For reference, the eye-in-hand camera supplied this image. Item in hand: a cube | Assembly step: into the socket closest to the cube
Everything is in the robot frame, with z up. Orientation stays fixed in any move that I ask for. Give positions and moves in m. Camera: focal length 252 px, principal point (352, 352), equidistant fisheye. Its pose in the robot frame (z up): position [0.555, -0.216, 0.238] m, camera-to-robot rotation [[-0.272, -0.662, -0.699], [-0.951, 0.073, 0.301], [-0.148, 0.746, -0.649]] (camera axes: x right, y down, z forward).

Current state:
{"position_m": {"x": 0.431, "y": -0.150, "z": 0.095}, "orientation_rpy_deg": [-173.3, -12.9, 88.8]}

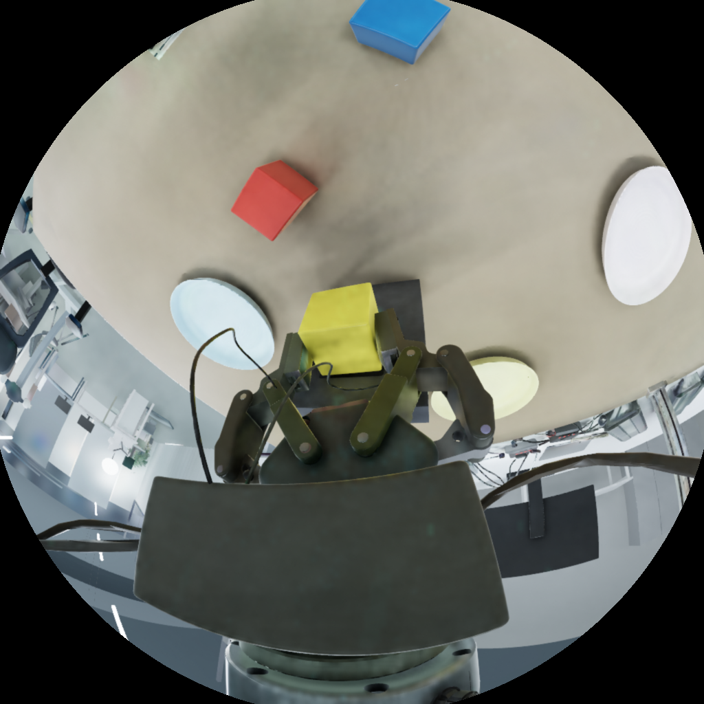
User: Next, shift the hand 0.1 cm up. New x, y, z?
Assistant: {"x": 0.431, "y": -0.150, "z": 0.096}
